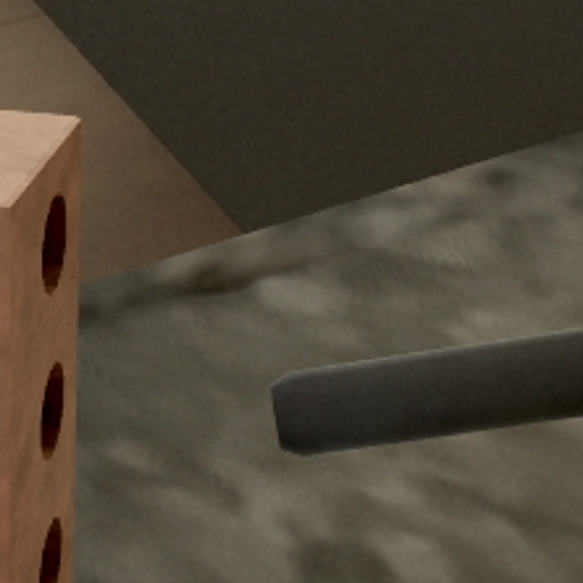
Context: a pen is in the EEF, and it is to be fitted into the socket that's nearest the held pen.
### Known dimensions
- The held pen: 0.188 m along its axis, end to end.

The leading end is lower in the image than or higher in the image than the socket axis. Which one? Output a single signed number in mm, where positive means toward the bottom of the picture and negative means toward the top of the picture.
-2
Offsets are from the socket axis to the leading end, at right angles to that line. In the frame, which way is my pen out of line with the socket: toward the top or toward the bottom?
top
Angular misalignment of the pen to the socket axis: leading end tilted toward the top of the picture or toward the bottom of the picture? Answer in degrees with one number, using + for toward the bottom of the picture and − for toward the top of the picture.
15
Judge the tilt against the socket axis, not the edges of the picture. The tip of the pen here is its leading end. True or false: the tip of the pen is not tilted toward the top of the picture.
True
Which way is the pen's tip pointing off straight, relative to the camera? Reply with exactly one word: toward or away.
toward
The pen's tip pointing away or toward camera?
toward
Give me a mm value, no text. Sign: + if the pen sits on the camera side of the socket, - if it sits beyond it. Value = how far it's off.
2
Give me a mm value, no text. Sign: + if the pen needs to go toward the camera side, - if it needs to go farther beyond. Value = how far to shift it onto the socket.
-2
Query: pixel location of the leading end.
[275, 418]
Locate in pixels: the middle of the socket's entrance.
[52, 410]
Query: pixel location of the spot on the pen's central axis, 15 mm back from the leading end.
[450, 392]
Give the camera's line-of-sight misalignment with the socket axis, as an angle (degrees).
78°
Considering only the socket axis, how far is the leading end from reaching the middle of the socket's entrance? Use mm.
20 mm
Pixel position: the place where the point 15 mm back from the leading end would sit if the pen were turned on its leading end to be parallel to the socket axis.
[452, 438]
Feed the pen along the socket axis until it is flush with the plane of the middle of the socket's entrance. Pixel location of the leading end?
[50, 392]
